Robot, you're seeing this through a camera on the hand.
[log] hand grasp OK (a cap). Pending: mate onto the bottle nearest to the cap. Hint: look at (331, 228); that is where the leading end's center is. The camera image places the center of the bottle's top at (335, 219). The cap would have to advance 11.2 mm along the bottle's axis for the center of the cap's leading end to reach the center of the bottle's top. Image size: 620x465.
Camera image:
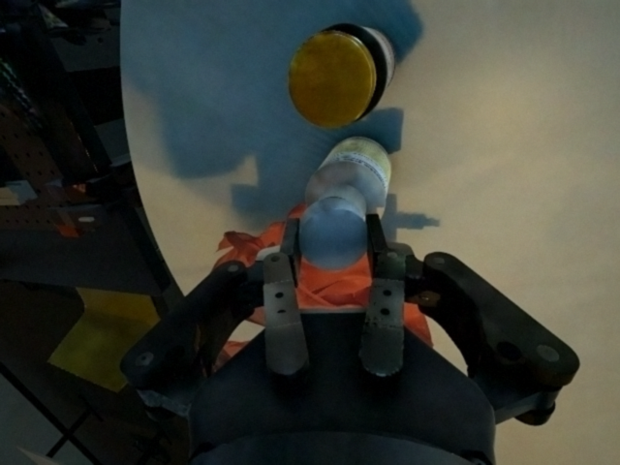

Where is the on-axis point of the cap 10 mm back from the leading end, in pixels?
(333, 236)
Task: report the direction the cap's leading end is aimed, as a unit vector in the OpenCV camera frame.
[-0.04, -0.47, 0.88]
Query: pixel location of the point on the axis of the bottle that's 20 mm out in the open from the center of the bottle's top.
(328, 236)
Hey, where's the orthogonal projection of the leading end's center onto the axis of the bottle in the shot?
(331, 228)
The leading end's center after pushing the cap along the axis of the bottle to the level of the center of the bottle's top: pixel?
(335, 219)
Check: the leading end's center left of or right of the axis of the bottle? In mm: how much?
0 mm
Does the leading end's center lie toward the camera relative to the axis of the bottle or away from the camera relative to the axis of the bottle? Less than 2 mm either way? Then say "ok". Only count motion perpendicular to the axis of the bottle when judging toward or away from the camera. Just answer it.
ok
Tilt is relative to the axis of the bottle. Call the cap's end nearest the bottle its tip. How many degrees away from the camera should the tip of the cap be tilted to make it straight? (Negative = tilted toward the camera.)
-10°
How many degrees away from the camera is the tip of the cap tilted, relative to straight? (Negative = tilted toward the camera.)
10°
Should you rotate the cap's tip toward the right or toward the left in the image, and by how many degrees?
Toward the right, 16°
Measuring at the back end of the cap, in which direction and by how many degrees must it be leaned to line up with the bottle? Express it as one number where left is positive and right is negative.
+16°
